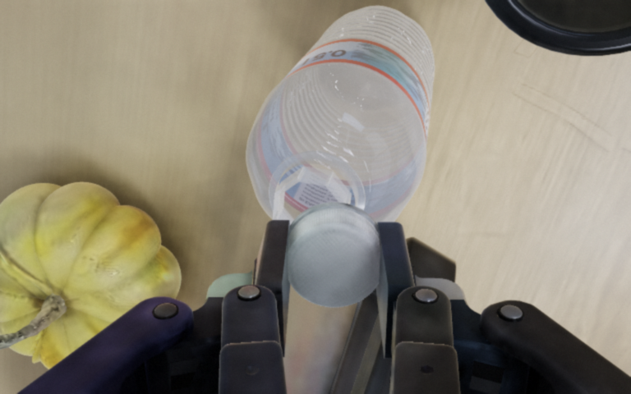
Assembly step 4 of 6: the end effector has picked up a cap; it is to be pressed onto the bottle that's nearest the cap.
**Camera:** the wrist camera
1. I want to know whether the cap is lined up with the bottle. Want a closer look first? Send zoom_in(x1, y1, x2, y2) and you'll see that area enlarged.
zoom_in(190, 130, 440, 380)
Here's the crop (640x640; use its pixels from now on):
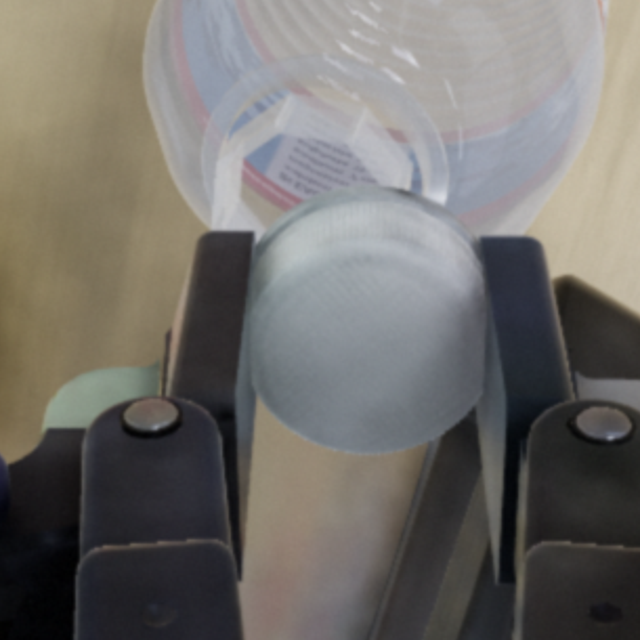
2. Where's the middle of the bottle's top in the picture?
[305, 213]
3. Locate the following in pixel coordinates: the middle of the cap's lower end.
[367, 297]
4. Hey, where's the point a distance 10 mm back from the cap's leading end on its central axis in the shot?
[369, 342]
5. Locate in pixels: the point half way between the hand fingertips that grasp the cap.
[367, 310]
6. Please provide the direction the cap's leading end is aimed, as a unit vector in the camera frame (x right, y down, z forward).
[0.01, -0.42, 0.91]
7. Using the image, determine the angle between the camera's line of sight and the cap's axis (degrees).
29°
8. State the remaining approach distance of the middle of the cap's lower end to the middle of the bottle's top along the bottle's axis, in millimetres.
4 mm
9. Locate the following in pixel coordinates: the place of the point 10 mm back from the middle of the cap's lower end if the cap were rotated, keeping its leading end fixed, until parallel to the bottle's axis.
[352, 341]
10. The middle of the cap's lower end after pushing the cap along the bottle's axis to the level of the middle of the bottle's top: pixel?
[374, 278]
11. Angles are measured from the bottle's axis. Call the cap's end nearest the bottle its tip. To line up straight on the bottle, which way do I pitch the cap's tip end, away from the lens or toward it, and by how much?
Toward the lens, 4°
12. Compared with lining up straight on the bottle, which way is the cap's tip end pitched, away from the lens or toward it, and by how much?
Away from the lens, 4°
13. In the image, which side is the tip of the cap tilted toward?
Left
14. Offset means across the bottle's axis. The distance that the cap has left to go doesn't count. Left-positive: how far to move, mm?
10 mm
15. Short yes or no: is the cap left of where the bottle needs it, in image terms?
No
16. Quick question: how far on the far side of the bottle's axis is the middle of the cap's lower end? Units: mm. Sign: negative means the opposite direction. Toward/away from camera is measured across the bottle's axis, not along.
5
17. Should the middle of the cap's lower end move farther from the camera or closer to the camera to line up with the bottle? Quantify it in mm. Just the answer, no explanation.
Closer, 5 mm
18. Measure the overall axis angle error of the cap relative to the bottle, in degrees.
10°
